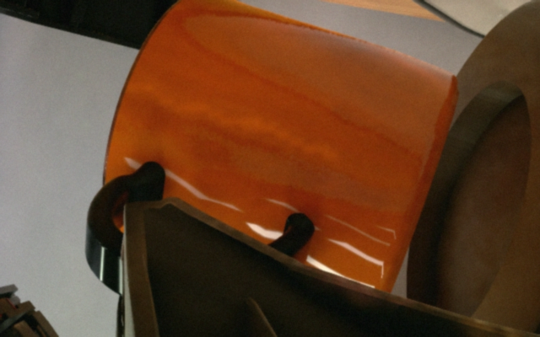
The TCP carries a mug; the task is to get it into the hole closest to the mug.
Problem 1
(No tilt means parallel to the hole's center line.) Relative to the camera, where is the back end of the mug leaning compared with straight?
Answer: Away from the camera
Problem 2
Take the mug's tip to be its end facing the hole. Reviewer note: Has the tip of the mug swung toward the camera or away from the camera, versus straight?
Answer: The tip has swung 14.6° toward the camera.
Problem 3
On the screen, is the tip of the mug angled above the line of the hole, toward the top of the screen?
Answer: No
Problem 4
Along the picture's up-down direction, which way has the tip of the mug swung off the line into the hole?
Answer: Downward
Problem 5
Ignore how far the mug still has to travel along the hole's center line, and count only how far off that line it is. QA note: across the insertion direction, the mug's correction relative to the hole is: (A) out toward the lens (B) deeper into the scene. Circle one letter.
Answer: B
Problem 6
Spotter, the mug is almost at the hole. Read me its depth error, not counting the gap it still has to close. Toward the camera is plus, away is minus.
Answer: +4.7 mm
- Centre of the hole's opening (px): x=458, y=209
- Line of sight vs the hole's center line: 70.1 deg
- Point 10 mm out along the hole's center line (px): x=429, y=200
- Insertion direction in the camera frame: [0.96, 0.29, 0.05]
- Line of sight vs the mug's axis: 88.0 deg
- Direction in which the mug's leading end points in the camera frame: [0.92, 0.32, -0.20]
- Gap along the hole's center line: 14.4 mm
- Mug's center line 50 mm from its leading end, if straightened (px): x=267, y=157
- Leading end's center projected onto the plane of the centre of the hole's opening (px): x=462, y=215
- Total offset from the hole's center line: 5.0 mm
